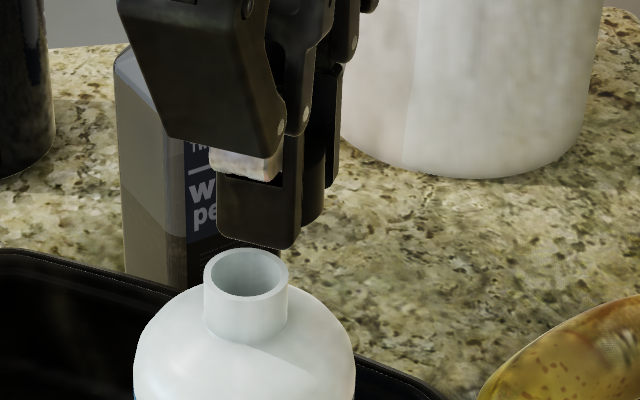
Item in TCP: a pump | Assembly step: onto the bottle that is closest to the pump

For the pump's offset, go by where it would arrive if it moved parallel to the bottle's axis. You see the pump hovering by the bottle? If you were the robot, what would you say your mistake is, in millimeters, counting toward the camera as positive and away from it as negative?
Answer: -7.3 mm

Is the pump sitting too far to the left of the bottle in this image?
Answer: No
